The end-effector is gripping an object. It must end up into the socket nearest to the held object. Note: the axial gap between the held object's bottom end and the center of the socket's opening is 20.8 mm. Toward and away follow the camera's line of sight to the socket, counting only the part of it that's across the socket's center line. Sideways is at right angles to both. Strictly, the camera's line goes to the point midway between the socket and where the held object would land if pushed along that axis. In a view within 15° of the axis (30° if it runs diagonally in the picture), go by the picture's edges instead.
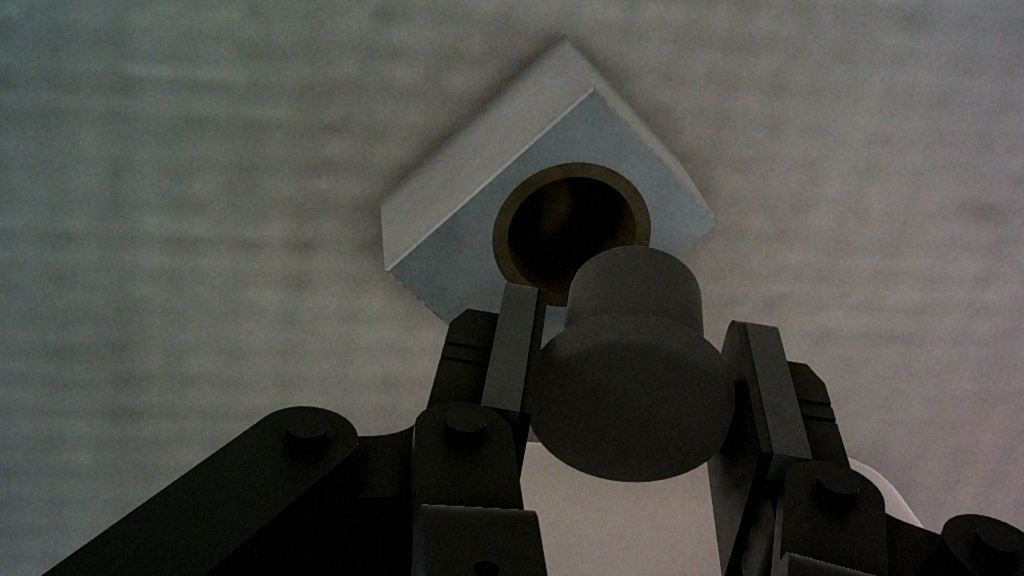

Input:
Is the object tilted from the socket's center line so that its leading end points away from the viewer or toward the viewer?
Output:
toward
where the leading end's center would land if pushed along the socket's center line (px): (610, 237)
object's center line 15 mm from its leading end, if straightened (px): (656, 340)
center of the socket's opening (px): (572, 236)
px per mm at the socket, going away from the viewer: 5.0
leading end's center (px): (635, 293)
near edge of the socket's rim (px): (549, 182)
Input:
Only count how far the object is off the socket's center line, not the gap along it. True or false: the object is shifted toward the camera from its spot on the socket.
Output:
False
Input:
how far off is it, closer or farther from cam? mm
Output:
farther, 3 mm
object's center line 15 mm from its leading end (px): (632, 356)
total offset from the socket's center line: 7 mm
